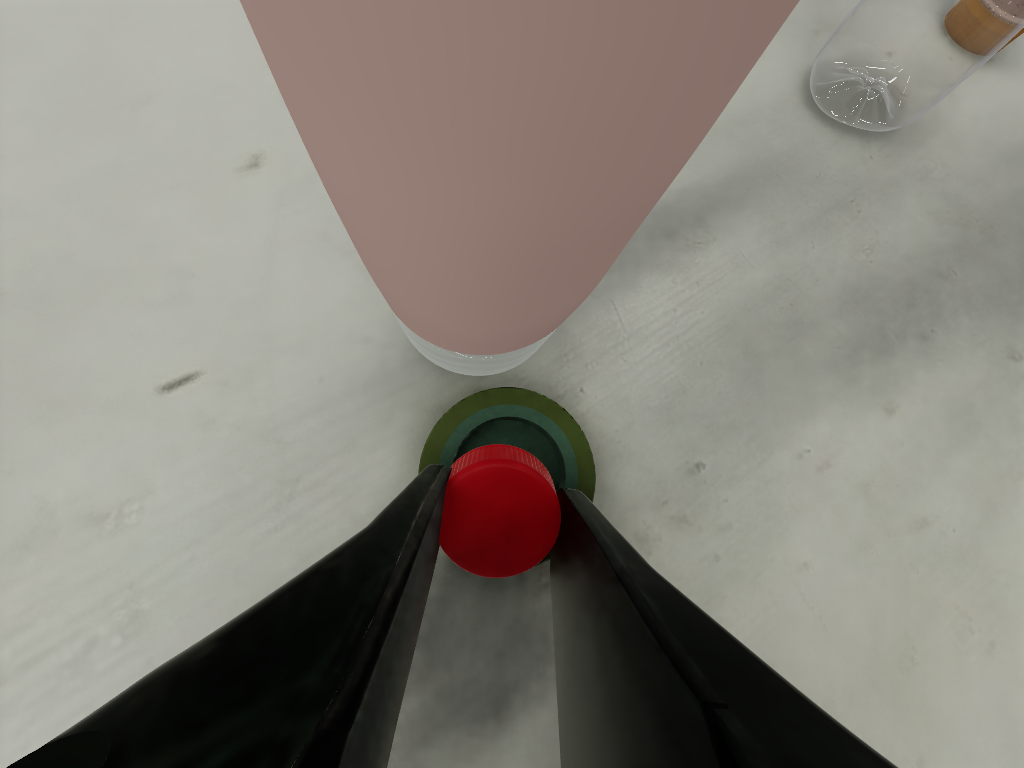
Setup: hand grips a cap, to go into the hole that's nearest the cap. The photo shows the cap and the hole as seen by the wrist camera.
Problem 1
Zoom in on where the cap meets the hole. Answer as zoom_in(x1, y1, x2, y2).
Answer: zoom_in(300, 340, 630, 670)
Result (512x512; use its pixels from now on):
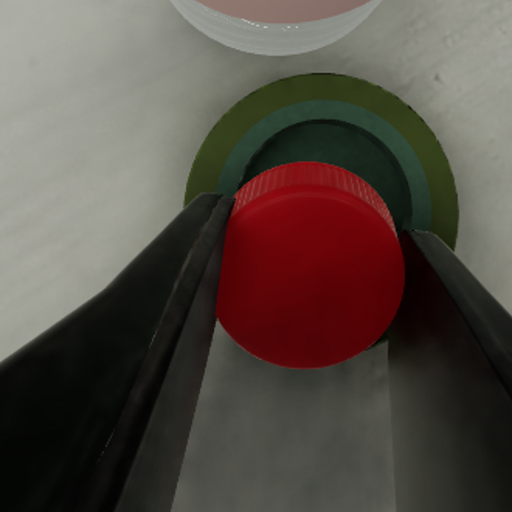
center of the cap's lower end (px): x=306, y=248
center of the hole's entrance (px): x=325, y=207
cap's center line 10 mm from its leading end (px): x=307, y=278
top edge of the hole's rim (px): x=325, y=118
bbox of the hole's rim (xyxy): [234, 118, 412, 302]
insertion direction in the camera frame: [-0.11, 0.25, 0.96]
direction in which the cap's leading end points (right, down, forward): [-0.04, -0.15, 0.99]
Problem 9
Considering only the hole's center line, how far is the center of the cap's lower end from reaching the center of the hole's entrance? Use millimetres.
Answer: Unclear from nearly end-on: probably 0 to 12 mm. A side view would help.
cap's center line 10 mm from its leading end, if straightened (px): x=311, y=251
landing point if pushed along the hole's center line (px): x=302, y=245
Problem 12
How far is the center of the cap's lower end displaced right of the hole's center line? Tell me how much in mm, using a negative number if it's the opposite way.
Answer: -4
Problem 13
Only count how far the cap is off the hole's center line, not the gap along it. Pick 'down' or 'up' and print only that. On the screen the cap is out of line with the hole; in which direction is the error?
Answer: down
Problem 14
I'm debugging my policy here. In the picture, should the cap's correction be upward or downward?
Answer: Upward
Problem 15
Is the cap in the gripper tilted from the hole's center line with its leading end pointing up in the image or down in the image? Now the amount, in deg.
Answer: up, 23 deg
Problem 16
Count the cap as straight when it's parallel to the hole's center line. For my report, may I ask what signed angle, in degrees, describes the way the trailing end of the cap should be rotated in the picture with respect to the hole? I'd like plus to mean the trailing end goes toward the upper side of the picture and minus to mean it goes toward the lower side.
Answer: +23°
